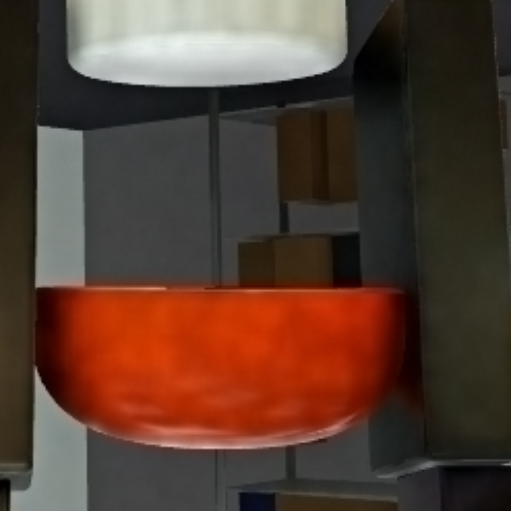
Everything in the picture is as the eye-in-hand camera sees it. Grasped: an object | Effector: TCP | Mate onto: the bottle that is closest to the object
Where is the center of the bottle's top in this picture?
(207, 67)
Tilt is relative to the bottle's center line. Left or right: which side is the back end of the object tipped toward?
Left
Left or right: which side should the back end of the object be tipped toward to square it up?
Right
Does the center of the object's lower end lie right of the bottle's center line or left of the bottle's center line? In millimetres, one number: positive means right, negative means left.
0.4
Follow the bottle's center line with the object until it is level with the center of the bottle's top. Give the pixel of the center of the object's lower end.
(213, 72)
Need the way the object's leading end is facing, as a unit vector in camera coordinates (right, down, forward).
[0.00, -0.99, 0.10]
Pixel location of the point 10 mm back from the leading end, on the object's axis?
(217, 415)
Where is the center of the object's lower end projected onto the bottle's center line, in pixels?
(212, 287)
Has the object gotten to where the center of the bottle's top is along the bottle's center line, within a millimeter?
No
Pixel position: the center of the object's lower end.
(218, 287)
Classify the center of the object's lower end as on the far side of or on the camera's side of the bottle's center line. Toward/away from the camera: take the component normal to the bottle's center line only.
Far side
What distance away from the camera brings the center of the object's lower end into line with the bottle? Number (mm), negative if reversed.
-2.8
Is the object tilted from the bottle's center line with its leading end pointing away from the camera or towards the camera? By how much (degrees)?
Towards, 2°
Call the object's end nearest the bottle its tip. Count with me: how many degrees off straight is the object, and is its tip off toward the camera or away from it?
2 degrees, toward the camera.
